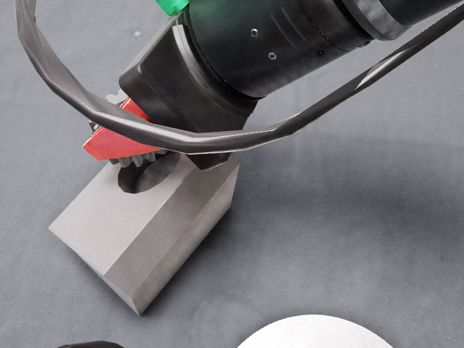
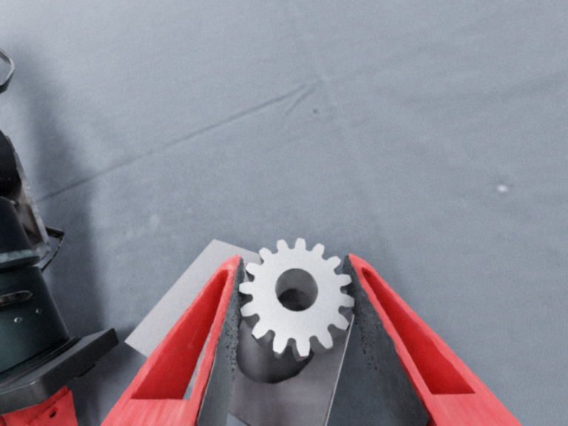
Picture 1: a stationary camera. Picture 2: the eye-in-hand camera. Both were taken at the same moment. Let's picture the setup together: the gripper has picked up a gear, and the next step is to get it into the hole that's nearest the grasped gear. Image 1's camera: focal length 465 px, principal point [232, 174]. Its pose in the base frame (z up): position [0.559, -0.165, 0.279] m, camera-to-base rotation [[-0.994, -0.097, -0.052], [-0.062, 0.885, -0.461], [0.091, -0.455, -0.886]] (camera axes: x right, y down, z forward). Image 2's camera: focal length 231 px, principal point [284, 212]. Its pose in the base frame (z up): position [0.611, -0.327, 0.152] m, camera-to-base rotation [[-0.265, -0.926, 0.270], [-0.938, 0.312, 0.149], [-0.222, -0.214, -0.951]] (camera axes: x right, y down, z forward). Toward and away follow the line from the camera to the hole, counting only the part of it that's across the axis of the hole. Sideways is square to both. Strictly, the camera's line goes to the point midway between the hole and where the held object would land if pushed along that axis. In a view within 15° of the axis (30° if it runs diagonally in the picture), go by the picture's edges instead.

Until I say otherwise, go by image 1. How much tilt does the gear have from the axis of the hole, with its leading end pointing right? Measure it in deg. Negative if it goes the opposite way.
-14.2
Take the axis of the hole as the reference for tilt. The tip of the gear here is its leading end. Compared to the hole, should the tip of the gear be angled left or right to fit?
Right.
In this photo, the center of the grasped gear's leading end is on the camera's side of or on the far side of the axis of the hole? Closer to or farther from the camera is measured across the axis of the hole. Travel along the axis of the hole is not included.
far side
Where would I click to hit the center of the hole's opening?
[149, 163]
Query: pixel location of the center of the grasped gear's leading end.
[140, 143]
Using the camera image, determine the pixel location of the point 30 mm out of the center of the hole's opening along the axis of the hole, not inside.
[117, 127]
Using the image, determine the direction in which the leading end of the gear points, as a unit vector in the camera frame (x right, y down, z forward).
[0.19, 0.72, 0.67]
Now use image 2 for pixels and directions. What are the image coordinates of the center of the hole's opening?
[272, 326]
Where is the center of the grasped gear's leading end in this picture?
[293, 305]
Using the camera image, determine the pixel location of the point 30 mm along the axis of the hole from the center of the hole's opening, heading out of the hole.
[260, 293]
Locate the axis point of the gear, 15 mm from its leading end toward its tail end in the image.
[294, 296]
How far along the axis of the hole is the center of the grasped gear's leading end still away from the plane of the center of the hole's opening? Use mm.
7.1 mm
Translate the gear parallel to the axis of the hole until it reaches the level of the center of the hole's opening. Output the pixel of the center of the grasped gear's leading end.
[294, 312]
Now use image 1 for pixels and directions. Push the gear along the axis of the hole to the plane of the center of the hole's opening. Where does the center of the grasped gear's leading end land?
[147, 151]
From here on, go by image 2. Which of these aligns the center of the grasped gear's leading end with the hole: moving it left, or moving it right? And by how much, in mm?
11.3 mm left
